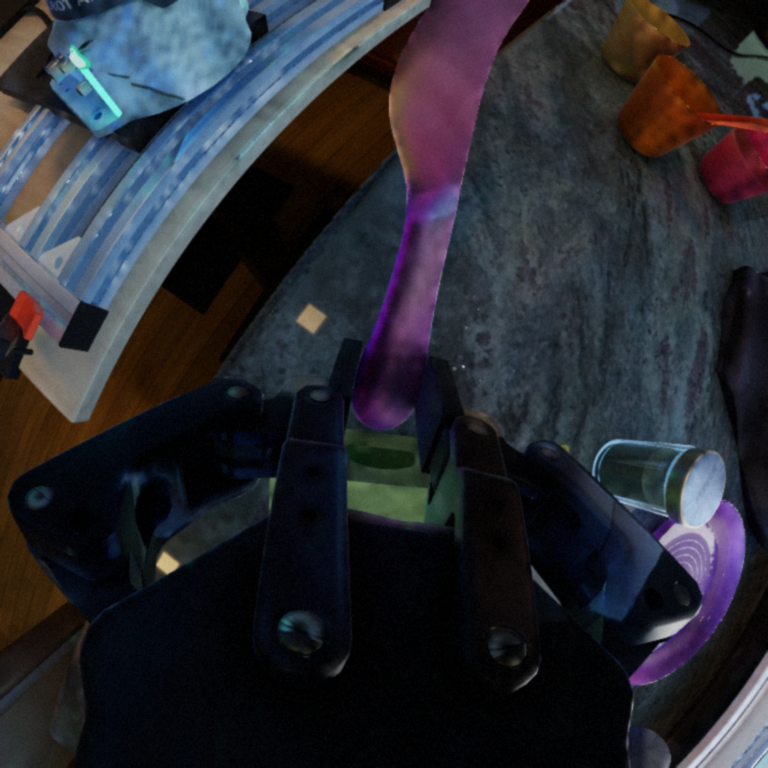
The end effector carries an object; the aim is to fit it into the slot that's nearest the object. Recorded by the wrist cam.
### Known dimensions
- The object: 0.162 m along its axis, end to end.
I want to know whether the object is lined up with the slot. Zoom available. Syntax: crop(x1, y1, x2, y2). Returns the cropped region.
crop(180, 200, 530, 550)
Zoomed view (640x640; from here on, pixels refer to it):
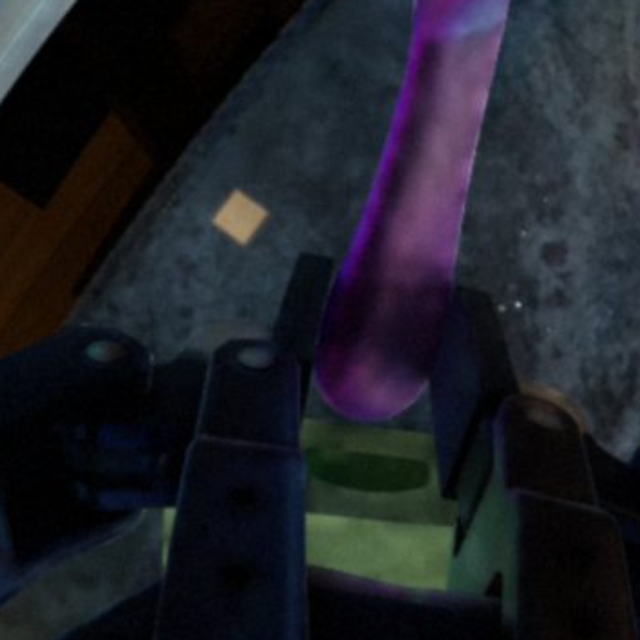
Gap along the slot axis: 17 mm
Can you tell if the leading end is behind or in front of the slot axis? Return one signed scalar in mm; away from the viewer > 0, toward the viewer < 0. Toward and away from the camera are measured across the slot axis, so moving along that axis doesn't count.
-2
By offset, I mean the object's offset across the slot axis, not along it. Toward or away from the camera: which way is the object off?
Toward the camera
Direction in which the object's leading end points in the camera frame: [-0.18, 0.77, 0.62]
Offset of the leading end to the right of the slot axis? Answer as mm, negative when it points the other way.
-4
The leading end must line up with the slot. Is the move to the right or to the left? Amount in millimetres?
Right, 4 mm
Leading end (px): [364, 409]
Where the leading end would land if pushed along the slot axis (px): [348, 471]
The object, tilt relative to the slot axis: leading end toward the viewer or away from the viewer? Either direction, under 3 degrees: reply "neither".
Away
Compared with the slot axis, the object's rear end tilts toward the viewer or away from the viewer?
Toward
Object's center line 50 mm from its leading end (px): [416, 194]
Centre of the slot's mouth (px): [368, 471]
